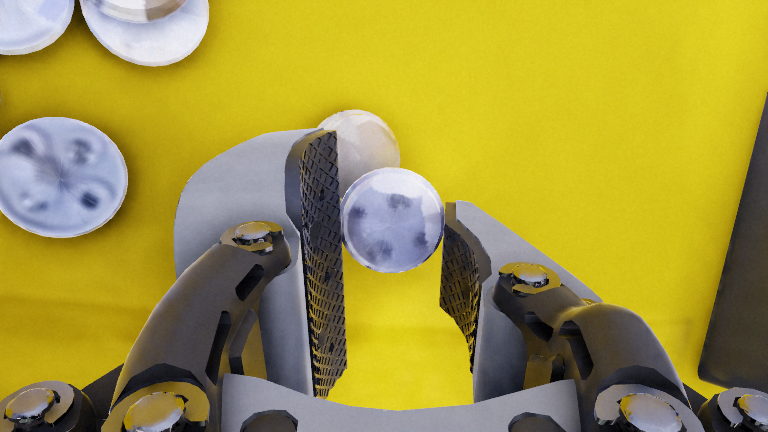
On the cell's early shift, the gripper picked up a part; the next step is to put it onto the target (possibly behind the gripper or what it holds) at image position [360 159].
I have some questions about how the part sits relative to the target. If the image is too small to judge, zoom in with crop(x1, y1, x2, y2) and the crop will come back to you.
crop(250, 50, 580, 380)
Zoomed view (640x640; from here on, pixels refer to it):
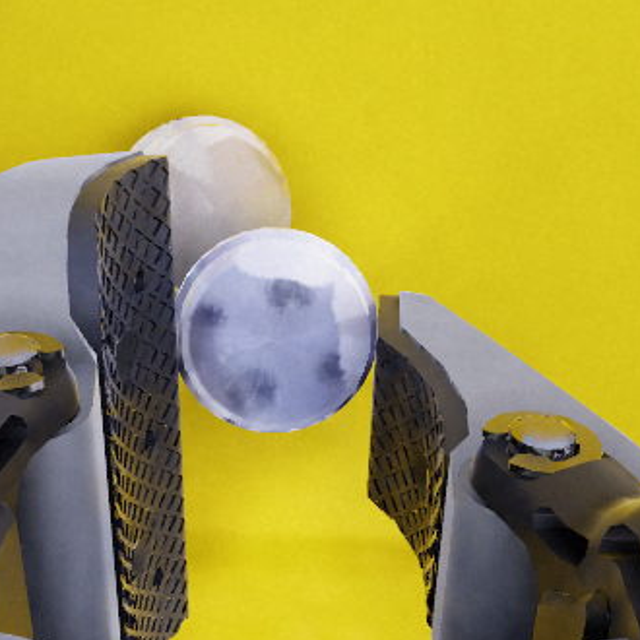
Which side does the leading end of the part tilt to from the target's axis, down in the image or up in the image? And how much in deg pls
up, 10°
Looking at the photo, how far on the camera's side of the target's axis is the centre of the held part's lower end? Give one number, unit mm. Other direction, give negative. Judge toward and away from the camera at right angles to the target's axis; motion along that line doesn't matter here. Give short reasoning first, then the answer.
Leading end at [274, 328], target at [215, 211]
Gap along the axis ≈ 13.1 mm
Pushed straight on, it lands at [235, 315]
Its miss has a component of 41.5 px away from the camera
Scale that way ≈ 6.78 px/mm
Offset = 41.5 / 6.78 = 6.1 mm
Answer: -6.1
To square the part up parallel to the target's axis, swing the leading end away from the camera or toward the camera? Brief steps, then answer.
Leading end at [274, 328]
10 mm back along its center line: [277, 348]
If it were straight, that would be at [308, 339]
The difference has a component of 25.9 px toward the camera
At about 7.59 px/mm, that's 25.9 / 7.59 = 3.4 mm
Its tail end leans asin(3.4 / 10) = 20° that way, so its leading end points away from the camera
Answer: toward
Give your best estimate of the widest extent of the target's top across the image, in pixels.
173 px
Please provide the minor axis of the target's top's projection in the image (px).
160 px
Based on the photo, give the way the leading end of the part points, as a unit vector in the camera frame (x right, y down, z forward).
[-0.02, -0.23, 0.97]
